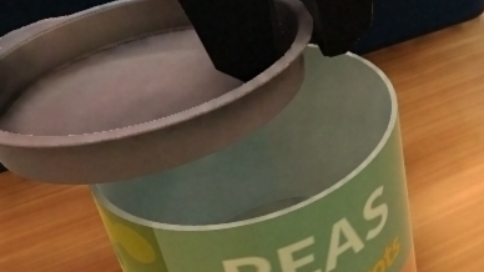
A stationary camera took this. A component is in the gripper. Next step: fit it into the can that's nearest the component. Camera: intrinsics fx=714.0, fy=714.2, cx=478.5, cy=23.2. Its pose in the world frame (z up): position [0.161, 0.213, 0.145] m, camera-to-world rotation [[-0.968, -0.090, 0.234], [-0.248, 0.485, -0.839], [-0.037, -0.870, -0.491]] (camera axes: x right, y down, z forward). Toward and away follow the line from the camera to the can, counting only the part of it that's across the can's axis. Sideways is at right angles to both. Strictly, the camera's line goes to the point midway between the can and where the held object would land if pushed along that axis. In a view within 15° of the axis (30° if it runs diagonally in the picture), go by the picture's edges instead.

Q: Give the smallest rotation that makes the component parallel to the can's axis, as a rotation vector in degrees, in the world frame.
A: [-3, -3, 0]
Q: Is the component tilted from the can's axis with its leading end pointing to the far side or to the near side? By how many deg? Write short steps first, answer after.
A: If it were straight, the component would be seen about 59° from end-on
It's seen about 64° from end-on
Its upper end leans 64 - 59 = 5° to the far side, so its leading end points to the near side
Final answer: Near side, 5 deg
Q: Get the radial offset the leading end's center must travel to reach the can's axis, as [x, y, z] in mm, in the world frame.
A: [-16.3, -4.2, 0.0]
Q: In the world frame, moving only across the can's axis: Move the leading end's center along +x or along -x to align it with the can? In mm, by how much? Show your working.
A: Move right ≈ 15.1 mm, along [-0.76, -0.65, 0.00]
Move to the far side ≈ -7.5 mm, along [0.65, -0.76, 0.00]
x: 15.1 × -0.76 + -7.5 × 0.65 = -16.4 mm
Final answer: -x, 16.4 mm
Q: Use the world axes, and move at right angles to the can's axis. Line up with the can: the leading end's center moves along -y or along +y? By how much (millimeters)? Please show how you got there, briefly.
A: Move right ≈ 15.1 mm, along [-0.76, -0.65, 0.00]
Move to the far side ≈ -7.5 mm, along [0.65, -0.76, 0.00]
y: 15.1 × -0.65 + -7.5 × -0.76 = -4.1 mm
Final answer: -y, 4.1 mm
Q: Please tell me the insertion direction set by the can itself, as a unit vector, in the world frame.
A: [0.00, 0.00, -1.00]
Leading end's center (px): (160, 93)
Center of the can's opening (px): (248, 120)
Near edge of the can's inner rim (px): (281, 211)
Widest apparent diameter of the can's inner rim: 309 px
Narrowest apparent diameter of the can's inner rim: 165 px
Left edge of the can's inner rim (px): (90, 166)
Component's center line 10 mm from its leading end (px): (146, 50)
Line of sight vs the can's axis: 56 deg
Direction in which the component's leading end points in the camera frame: [0.08, 0.90, 0.43]
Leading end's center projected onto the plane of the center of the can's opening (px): (169, 122)
